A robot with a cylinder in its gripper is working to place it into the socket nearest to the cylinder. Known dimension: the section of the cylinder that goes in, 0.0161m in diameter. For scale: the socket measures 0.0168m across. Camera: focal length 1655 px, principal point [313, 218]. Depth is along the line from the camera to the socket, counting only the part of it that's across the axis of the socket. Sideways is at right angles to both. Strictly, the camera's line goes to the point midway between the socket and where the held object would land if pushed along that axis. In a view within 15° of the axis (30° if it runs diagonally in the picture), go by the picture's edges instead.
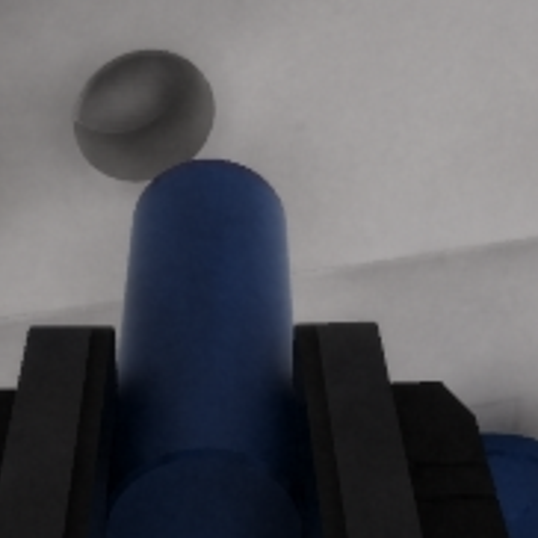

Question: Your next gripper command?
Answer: Swing the cylinder's rear end 13° to the right and 7° away from the viewer, pivoting on its leading end. Then guide it straight in.
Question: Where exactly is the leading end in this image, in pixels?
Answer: [209, 225]
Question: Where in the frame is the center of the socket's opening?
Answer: [145, 117]
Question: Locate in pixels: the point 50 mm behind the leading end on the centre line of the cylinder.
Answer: [212, 531]
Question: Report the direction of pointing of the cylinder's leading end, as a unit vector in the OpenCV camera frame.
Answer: [-0.06, -0.47, 0.88]
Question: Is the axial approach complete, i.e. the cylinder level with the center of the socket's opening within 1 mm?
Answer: no
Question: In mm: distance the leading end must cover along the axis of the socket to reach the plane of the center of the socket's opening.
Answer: 26.8 mm
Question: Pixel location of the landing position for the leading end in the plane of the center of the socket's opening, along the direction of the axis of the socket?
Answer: [148, 118]
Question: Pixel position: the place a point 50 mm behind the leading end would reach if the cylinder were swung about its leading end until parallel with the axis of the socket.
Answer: [378, 520]
